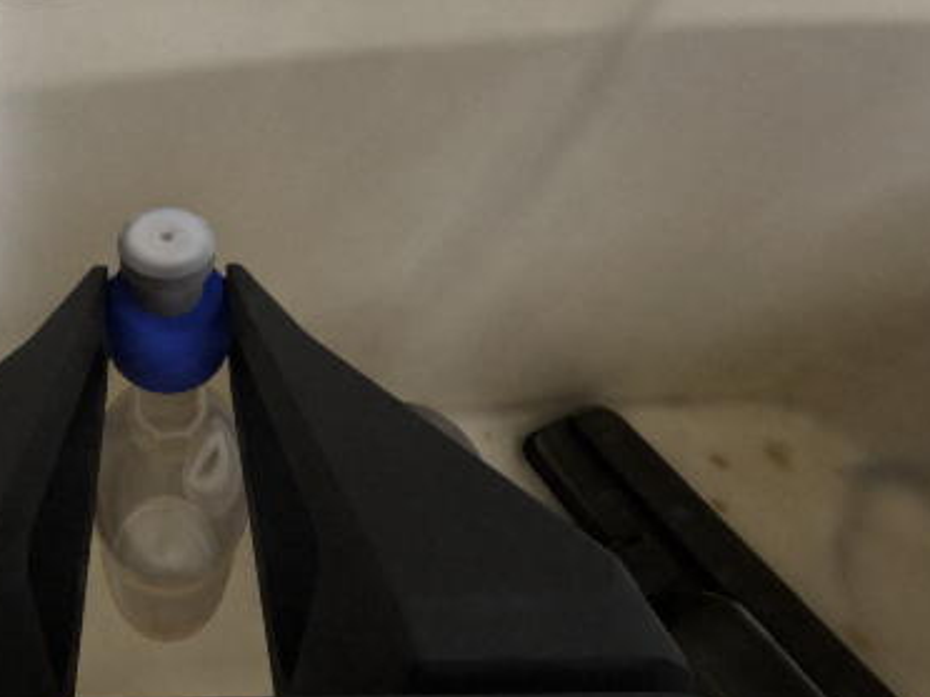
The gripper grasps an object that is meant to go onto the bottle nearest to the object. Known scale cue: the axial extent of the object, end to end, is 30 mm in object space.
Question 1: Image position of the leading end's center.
(168, 336)
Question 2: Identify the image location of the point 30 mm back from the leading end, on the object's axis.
(166, 236)
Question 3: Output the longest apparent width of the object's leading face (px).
121 px
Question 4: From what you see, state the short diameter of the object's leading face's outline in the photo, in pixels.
104 px
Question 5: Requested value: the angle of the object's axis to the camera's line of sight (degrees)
36°
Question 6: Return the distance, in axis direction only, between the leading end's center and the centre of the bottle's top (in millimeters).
42.3 mm
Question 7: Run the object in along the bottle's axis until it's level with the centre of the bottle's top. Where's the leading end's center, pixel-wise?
(167, 418)
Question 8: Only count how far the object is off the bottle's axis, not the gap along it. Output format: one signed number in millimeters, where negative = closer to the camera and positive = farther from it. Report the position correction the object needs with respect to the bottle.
5.0
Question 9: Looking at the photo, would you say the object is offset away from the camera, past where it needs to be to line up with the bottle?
No
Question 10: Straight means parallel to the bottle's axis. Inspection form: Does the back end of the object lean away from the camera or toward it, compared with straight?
The back end leans 6° away from the camera.
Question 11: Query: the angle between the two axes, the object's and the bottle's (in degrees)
6°
